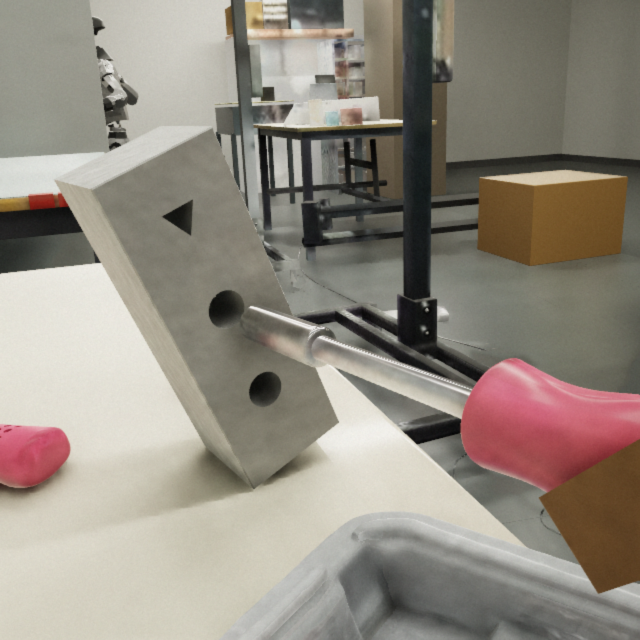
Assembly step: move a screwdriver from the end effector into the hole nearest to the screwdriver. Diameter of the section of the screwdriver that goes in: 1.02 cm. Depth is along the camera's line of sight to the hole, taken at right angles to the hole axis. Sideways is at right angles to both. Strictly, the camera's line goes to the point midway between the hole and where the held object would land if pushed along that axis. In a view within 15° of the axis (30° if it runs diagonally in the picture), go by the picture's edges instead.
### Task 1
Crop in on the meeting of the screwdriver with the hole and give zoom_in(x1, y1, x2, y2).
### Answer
zoom_in(150, 210, 330, 390)
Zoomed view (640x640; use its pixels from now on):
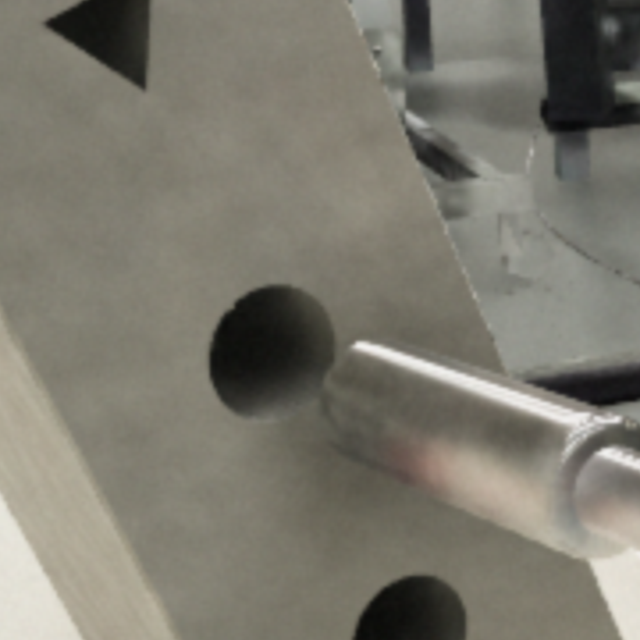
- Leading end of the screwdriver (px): (373, 400)
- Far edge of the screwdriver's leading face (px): (422, 424)
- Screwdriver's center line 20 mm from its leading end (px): (506, 451)
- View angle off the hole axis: 30°
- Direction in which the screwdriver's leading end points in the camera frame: [-0.55, -0.18, 0.81]
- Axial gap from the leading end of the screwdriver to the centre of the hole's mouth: 9 mm
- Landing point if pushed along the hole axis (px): (321, 375)
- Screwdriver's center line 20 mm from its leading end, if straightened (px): (507, 465)
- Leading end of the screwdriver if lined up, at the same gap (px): (324, 378)
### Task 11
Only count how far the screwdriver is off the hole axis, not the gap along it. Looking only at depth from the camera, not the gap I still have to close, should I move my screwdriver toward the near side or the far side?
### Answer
Toward the near side.
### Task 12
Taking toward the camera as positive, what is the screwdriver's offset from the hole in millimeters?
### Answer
-5 mm
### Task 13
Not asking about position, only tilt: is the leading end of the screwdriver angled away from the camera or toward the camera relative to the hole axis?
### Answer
Away
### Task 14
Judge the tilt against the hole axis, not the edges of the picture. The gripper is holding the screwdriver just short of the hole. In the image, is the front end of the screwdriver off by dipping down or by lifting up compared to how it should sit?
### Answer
down
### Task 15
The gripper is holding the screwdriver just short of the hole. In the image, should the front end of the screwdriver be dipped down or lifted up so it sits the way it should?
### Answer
up
